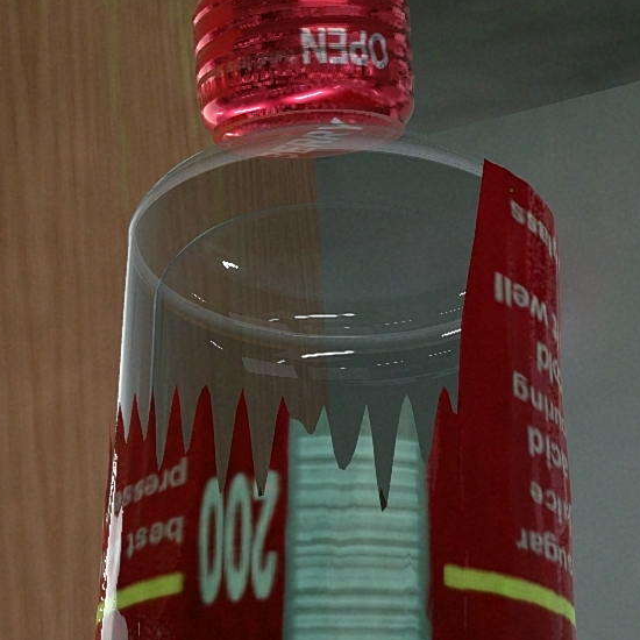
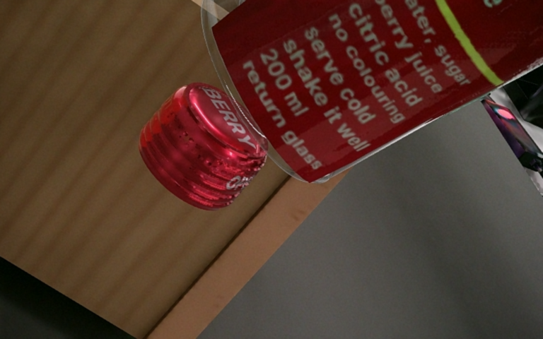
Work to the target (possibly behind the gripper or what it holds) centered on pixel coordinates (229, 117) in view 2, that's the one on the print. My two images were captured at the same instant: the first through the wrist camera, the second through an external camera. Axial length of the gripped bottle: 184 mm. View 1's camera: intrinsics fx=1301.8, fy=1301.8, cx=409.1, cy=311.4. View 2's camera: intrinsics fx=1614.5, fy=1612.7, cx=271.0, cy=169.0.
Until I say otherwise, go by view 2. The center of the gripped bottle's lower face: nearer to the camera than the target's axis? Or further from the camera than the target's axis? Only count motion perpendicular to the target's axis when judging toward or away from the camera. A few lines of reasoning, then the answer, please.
View 2: leading end at [255, 89], target at [229, 117]
View 1: leading end at [343, 225], target at [309, 142]
Let g be the gap along the axis, d the offset away from view 2's camera, and s the offset to the right in view 2
s ≈ 0.4 mm
In view 2 it looks 8.8 mm out along the axis: 0.92 g + 0.4 d = 8.8
In view 1 it looks 3.7 mm across the axis (right is positive): -1.0 d + 0.03 s = 3.7
Solving: g = 11.2 mm, d = -3.7 mm
Final answer: nearer

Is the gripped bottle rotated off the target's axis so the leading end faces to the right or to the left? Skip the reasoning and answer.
left
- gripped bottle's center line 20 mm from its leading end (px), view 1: [341, 368]
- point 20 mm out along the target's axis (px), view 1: [319, 295]
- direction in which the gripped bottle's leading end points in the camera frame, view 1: [-0.01, -0.90, 0.44]
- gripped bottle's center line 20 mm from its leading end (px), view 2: [328, 49]
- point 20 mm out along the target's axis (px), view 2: [280, 57]
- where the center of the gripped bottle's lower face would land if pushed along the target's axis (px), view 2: [226, 122]
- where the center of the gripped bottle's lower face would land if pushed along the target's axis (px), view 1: [338, 140]

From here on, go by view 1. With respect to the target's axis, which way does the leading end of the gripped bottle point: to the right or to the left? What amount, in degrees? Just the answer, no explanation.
4° right

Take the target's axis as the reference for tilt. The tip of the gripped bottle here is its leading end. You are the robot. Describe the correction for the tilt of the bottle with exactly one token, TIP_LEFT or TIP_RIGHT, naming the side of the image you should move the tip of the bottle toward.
TIP_LEFT
